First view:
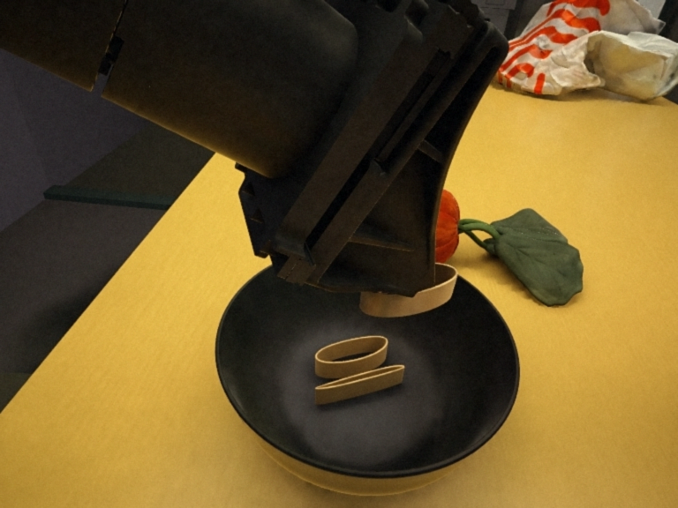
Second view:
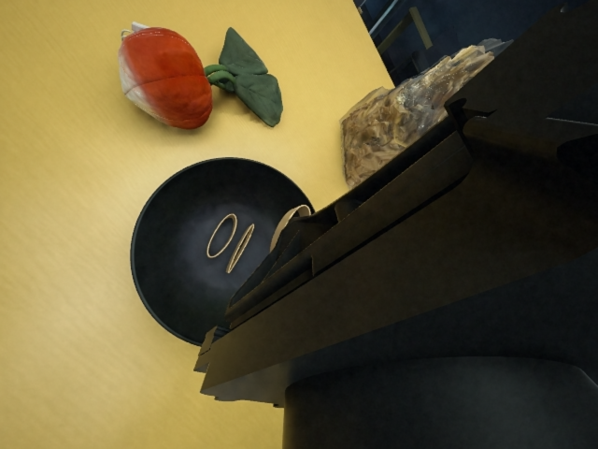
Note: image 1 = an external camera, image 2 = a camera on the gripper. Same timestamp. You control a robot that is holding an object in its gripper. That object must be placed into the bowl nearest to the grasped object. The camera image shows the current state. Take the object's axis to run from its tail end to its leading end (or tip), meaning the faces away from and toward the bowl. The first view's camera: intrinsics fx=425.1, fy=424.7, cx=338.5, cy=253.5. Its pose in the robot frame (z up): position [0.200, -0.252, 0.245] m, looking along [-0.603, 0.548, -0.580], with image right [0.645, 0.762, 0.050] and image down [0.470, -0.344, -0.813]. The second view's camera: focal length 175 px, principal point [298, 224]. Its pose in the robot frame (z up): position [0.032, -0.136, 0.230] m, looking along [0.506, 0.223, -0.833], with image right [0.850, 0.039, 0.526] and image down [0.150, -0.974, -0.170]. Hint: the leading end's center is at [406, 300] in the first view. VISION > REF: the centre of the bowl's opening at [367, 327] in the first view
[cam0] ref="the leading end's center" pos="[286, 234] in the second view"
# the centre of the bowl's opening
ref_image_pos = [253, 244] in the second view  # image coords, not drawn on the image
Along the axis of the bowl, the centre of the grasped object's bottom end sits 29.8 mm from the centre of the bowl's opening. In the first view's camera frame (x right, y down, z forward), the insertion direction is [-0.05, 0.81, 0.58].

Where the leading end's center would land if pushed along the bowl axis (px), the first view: [398, 339]
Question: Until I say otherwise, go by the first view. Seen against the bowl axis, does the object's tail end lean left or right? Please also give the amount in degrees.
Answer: Right, 1°
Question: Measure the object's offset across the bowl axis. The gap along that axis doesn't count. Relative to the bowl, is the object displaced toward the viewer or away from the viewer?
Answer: Toward the viewer
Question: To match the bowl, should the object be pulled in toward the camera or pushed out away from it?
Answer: Pushed out
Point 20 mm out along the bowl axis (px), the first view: [370, 301]
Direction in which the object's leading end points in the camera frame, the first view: [-0.06, 0.80, 0.60]
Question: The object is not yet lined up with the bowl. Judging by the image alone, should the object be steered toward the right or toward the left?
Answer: Toward the left
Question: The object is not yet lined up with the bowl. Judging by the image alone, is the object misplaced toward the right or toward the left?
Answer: Toward the right
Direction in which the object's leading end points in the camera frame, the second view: [-0.55, 0.15, 0.82]
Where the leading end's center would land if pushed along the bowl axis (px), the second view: [272, 238]
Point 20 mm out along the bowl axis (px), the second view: [261, 242]
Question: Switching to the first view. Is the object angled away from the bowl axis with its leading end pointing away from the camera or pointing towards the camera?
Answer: Away
